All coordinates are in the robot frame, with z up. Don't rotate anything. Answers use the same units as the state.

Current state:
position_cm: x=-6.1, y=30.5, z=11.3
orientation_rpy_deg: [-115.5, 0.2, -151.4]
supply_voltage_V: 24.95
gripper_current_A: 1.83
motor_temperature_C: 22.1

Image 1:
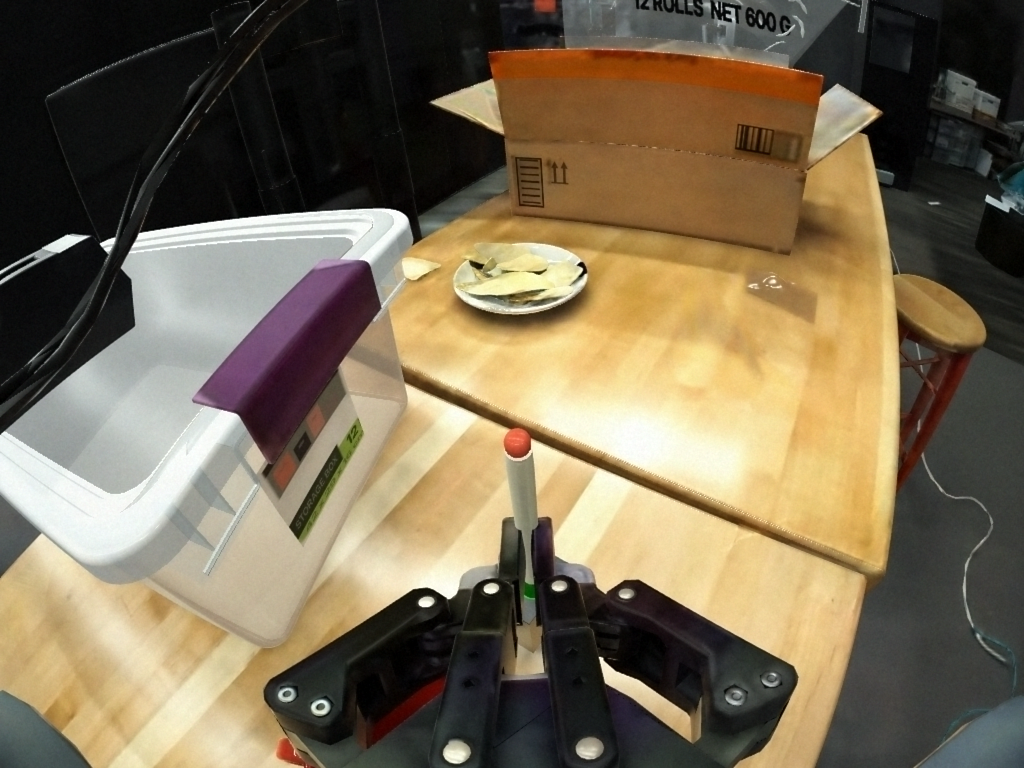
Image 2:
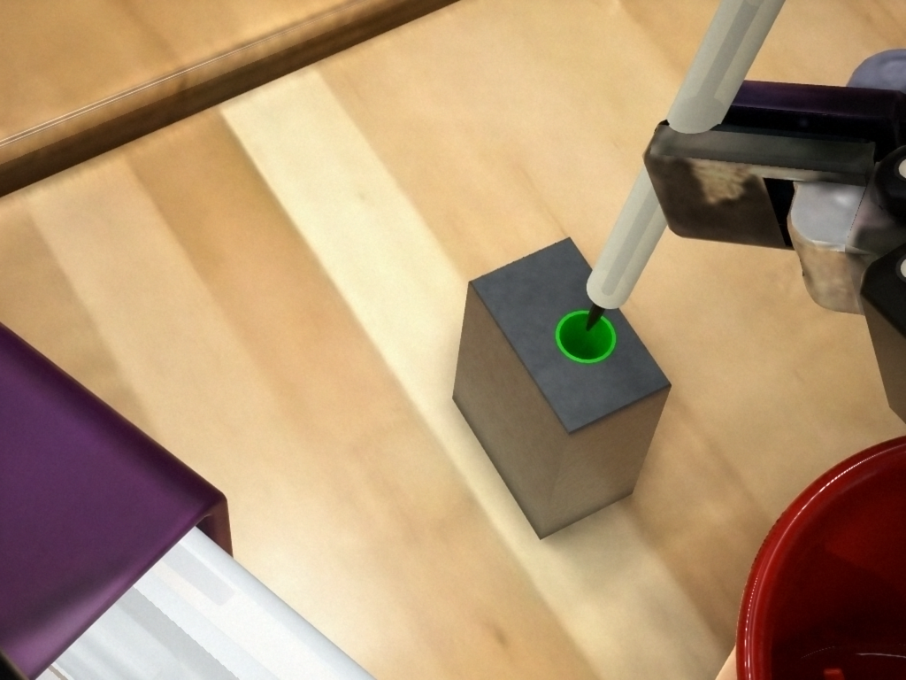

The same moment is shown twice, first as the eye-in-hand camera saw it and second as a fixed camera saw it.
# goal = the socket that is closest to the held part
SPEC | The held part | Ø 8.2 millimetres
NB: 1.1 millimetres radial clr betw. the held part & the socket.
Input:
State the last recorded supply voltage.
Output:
24.95 V
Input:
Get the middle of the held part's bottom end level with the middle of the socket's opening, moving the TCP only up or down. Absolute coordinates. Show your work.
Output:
Now at x=-6.1, y=30.5, z=11.3
Move by x=0.0, y=0.0, z=-0.2
x: -6.1 + 0.0 = -6.1
y: 30.5 + 0.0 = 30.5
z: 11.3 - 0.2 = 11.1
Final answer: x=-6.1, y=30.5, z=11.1
